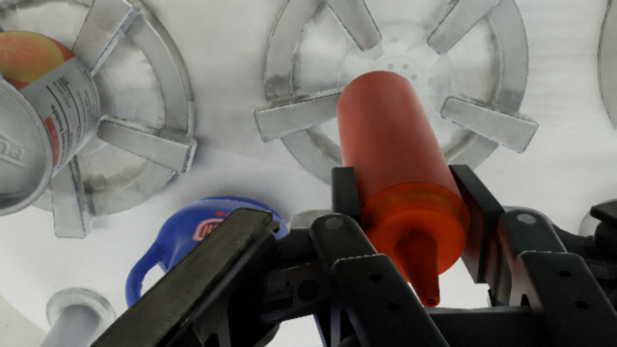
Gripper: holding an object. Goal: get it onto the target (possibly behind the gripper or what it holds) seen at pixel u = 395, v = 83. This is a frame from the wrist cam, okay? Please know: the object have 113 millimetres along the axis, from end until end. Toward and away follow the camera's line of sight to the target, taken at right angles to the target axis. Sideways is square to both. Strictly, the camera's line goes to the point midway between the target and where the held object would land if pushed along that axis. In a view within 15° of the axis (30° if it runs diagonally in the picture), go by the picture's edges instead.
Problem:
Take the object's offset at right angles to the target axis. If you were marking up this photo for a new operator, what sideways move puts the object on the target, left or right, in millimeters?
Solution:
Right, 12.4 mm
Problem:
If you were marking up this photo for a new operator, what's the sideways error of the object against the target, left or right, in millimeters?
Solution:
Left, 12.4 mm
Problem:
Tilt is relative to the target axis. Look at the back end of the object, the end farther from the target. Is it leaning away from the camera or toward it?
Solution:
Away
